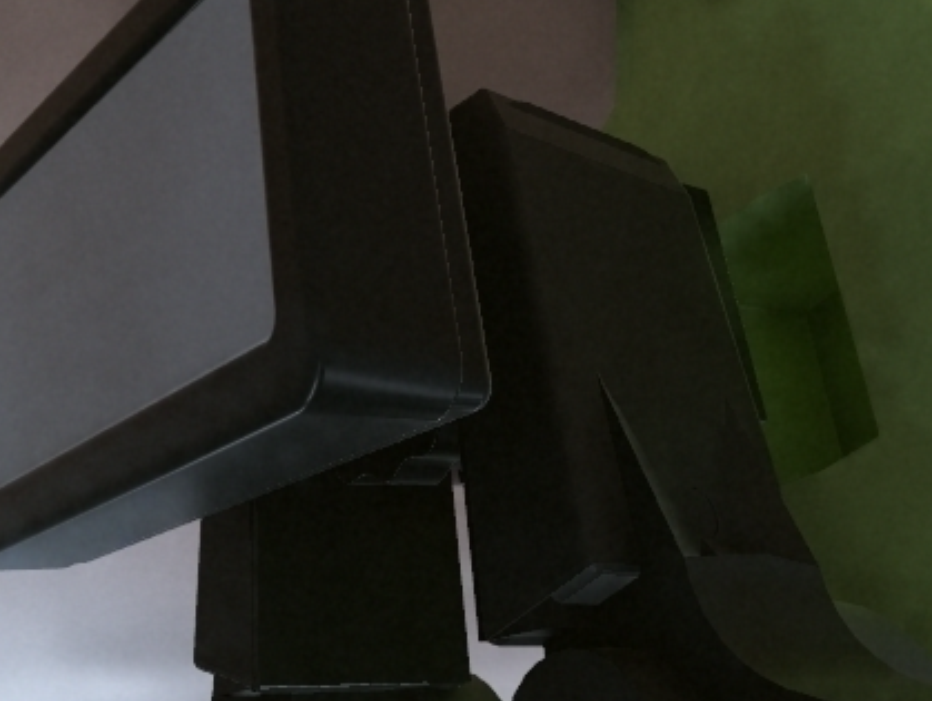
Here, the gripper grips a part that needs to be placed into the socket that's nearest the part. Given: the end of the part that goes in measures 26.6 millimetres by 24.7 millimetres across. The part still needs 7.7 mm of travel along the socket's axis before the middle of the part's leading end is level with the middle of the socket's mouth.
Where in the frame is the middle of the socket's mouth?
(737, 352)

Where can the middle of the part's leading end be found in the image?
(629, 343)

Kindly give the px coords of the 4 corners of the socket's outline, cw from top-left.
(632, 284), (805, 163), (883, 447), (676, 525)

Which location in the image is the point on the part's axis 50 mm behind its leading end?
(193, 280)

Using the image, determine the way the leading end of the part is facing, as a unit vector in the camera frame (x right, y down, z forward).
[0.76, 0.18, 0.63]

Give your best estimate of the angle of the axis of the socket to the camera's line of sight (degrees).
50.0°

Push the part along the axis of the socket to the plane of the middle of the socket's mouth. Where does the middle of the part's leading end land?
(690, 349)

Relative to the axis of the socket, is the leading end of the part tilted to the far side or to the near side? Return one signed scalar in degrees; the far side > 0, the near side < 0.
+16.1

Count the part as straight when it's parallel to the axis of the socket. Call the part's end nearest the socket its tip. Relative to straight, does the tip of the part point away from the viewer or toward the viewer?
away

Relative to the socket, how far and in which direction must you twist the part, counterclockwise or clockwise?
Twist it 1.5° counterclockwise.

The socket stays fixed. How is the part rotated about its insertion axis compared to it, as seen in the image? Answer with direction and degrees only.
clockwise 1.5 degrees

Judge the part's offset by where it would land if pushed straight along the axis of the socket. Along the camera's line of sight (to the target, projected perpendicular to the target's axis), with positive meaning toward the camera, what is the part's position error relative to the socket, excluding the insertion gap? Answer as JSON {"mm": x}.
{"mm": -7}

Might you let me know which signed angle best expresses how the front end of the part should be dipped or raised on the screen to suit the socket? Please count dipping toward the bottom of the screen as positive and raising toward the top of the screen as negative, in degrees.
-1.7°

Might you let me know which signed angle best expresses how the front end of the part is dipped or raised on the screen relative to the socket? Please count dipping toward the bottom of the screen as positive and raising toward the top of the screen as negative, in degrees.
+1.7°

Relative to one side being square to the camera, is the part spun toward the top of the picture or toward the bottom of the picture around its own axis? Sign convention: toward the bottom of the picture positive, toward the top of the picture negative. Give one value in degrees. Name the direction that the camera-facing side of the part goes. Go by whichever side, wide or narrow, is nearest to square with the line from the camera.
-24.0

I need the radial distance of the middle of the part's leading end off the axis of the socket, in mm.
7 mm
